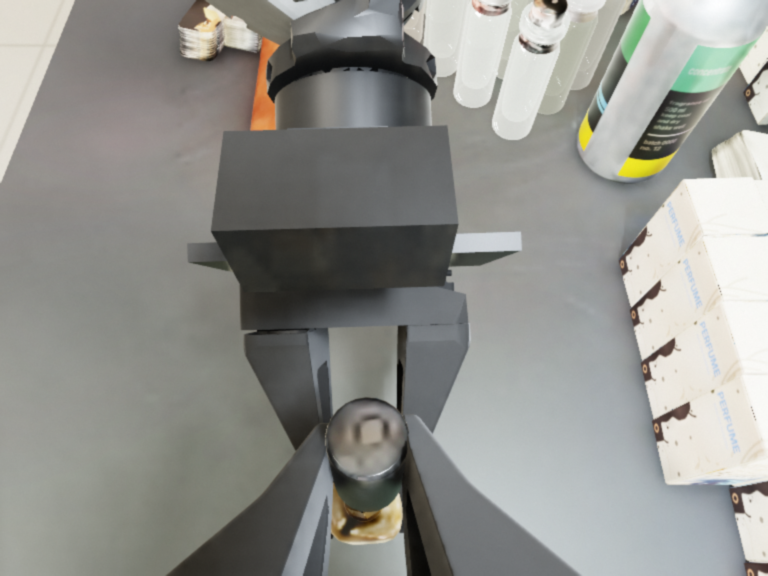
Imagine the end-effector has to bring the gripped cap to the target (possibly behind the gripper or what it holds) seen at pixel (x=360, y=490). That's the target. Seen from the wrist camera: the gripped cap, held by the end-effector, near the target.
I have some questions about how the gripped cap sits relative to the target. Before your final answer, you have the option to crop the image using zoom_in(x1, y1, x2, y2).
zoom_in(320, 400, 450, 530)
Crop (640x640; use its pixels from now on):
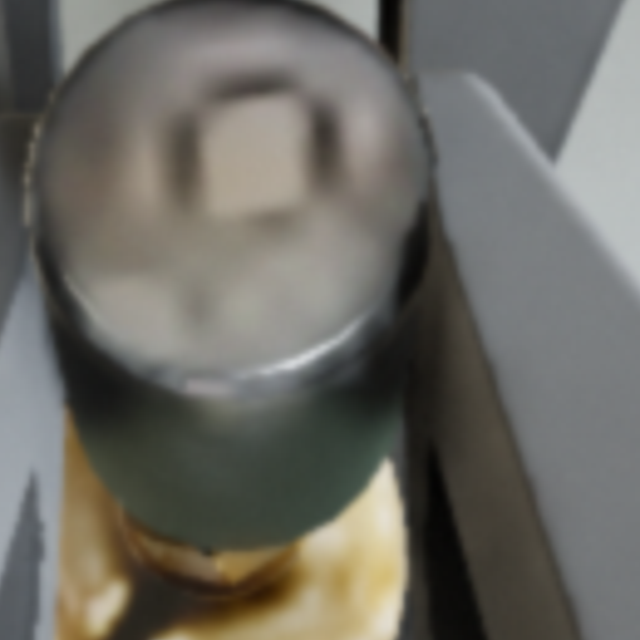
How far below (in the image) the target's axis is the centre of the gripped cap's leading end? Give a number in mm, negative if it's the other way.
1
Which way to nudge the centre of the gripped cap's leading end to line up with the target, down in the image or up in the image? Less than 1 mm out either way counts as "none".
none
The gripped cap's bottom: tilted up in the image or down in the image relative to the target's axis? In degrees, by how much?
Down, 7°
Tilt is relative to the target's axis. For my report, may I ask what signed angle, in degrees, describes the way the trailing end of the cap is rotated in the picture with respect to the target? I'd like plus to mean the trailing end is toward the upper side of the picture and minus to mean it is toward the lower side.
+7°
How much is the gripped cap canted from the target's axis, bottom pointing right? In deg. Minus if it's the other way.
-1
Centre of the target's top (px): [199, 446]
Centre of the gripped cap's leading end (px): [237, 377]
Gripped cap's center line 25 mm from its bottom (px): [234, 214]
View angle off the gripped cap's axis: 14°
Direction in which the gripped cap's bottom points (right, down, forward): [-0.02, 0.55, 0.83]
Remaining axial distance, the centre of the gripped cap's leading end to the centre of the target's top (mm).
Hard to tell from nearly end-on: roughly 21 to 39 mm. A side view would help.
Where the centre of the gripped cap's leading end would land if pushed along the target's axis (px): [249, 455]
